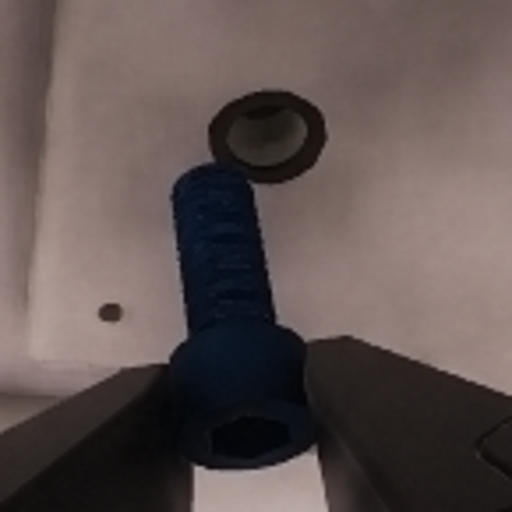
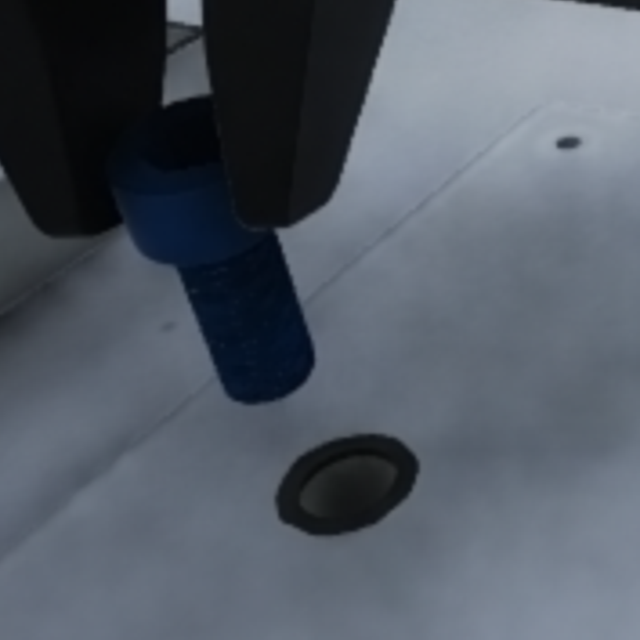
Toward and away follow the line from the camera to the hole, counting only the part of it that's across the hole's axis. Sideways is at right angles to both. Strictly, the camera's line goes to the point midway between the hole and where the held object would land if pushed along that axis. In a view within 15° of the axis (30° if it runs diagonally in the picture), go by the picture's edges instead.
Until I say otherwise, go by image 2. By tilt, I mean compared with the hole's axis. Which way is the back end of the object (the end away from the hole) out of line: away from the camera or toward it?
Toward it

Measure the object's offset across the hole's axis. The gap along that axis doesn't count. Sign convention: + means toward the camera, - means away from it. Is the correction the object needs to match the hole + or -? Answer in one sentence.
The correction is +.

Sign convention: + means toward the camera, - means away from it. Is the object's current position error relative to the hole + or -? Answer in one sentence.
The error is -.

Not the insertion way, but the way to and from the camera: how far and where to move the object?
5.5 mm closer to the camera

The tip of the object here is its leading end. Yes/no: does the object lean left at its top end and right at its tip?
yes

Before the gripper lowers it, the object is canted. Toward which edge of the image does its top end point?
Left

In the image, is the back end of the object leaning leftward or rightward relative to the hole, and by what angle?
Leftward, 4.1°

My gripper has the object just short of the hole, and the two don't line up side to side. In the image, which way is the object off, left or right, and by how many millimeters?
Left, 4.4 mm

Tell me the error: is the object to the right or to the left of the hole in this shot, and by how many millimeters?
To the left, 4.4 millimeters

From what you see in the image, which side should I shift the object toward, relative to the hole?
The right
